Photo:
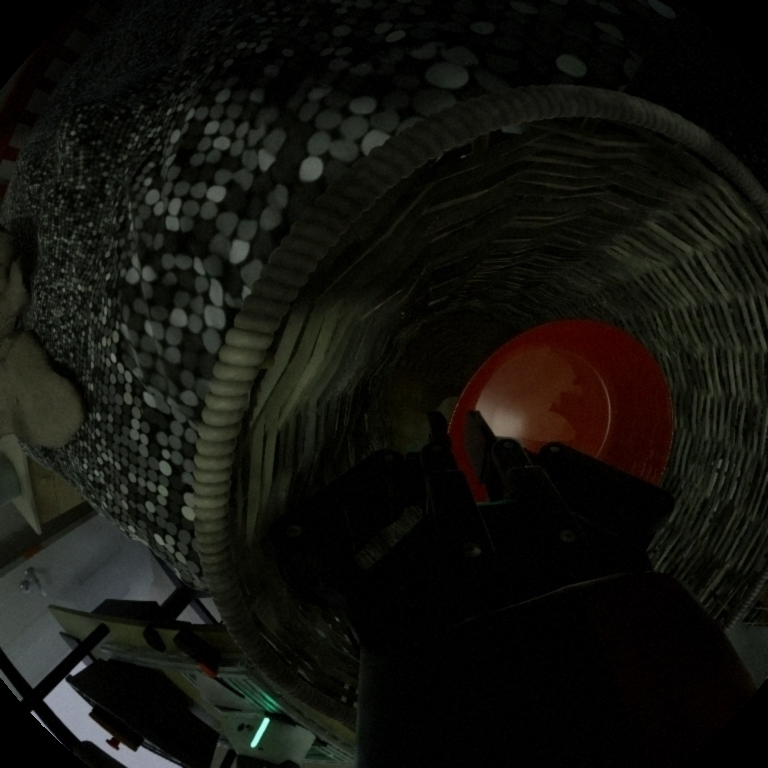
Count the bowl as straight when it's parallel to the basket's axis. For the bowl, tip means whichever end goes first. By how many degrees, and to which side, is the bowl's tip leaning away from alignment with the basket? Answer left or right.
3.0 degrees, right
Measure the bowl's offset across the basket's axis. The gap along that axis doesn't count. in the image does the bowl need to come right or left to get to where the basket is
left
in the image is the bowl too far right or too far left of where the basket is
too far right
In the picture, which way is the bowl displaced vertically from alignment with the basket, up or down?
Up
